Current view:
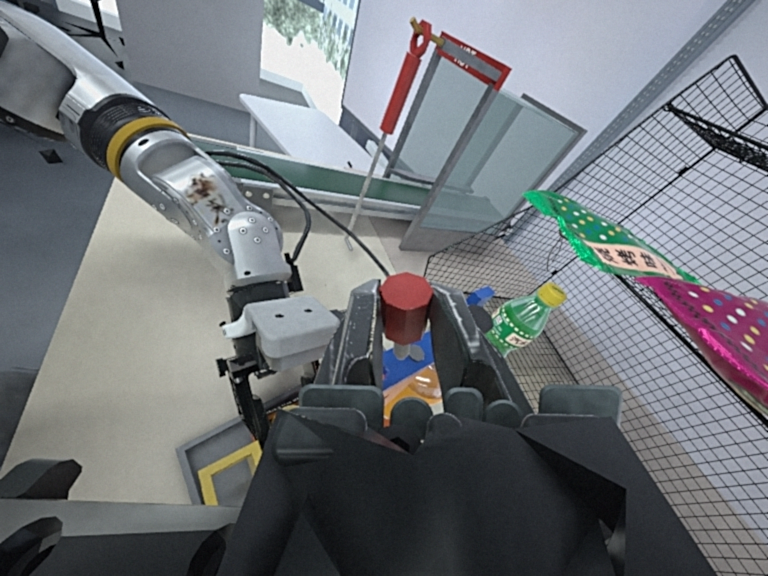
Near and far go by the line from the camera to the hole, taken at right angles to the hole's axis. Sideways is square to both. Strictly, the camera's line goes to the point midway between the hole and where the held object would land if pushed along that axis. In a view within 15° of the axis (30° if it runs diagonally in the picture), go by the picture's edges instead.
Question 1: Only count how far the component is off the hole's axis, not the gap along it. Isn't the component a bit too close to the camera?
Yes
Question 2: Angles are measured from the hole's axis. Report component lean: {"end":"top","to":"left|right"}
{"end":"top","to":"left"}
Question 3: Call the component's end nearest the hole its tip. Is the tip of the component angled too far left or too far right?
Too far right
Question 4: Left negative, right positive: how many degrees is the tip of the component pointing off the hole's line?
19°
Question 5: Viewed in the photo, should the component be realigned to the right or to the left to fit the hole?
Left
